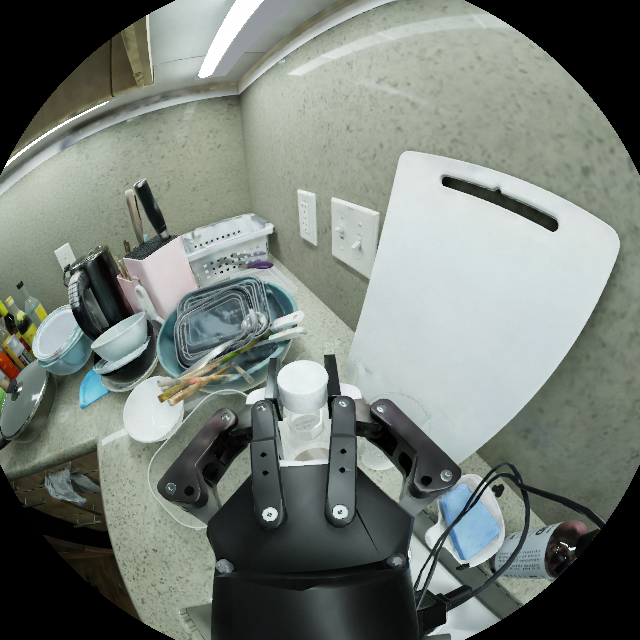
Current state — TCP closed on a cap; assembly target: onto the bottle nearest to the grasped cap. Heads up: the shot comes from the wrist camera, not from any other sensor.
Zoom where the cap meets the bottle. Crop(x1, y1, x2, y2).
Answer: crop(250, 360, 350, 460)
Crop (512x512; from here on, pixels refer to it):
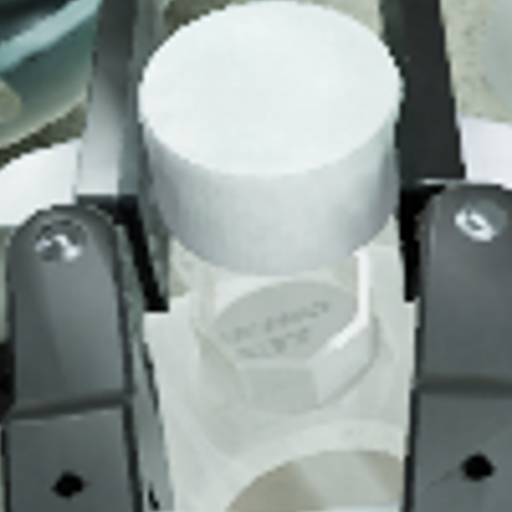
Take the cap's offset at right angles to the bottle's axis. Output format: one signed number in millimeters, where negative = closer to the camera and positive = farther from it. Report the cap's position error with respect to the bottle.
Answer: 6.2
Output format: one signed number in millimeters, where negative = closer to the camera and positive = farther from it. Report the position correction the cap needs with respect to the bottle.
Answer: -6.2
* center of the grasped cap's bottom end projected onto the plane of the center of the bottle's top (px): (288, 244)
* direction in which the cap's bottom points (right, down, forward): [0.03, 0.87, 0.50]
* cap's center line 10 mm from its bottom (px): (272, 123)
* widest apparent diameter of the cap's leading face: 247 px
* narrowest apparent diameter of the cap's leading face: 180 px
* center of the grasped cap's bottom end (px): (278, 180)
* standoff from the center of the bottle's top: 17.2 mm
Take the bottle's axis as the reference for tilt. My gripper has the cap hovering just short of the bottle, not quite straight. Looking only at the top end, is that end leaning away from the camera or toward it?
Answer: Away from the camera.
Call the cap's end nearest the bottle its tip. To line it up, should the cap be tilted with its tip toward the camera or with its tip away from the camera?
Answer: Tilt it 11.8° with its tip away from the camera.
